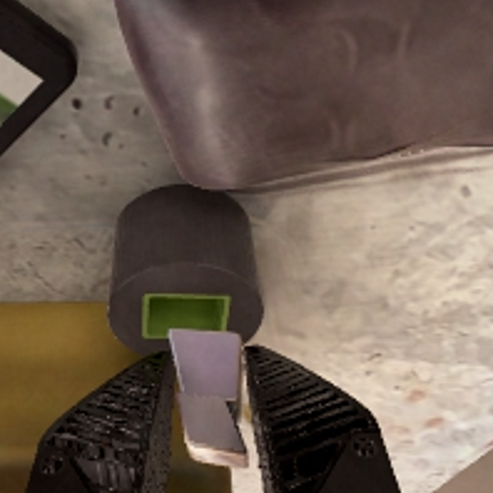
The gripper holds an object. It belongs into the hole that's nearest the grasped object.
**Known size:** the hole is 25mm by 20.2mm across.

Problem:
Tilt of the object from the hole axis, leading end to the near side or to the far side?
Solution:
Near side

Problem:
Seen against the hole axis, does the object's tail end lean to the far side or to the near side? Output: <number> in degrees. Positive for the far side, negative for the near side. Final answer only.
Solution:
9.0

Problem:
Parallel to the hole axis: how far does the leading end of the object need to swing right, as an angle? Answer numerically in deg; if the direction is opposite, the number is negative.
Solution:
-8.3

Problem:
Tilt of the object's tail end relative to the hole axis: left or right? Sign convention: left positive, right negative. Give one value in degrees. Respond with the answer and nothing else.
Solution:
8.3

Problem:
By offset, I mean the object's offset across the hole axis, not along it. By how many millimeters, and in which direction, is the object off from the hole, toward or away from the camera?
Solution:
5 mm toward the camera

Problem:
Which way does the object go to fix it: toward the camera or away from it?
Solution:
Away from the camera, 5 mm.

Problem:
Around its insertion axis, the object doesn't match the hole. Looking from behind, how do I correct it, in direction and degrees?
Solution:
Clockwise by 8.4°

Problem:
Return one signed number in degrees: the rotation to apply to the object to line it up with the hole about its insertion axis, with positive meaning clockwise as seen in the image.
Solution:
8.4

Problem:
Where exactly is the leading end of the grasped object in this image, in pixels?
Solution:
[206, 342]

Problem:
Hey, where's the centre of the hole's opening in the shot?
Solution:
[185, 317]

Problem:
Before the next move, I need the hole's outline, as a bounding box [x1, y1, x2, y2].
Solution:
[147, 296, 225, 336]

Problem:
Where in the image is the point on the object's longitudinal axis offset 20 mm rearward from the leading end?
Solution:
[200, 410]

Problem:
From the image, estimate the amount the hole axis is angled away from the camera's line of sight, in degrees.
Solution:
53.4

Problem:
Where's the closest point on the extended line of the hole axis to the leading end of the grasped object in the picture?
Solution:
[186, 353]

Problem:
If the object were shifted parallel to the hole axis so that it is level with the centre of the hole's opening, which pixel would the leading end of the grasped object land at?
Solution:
[204, 306]

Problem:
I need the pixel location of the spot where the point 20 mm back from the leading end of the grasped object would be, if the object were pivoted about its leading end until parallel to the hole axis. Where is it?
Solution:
[210, 405]
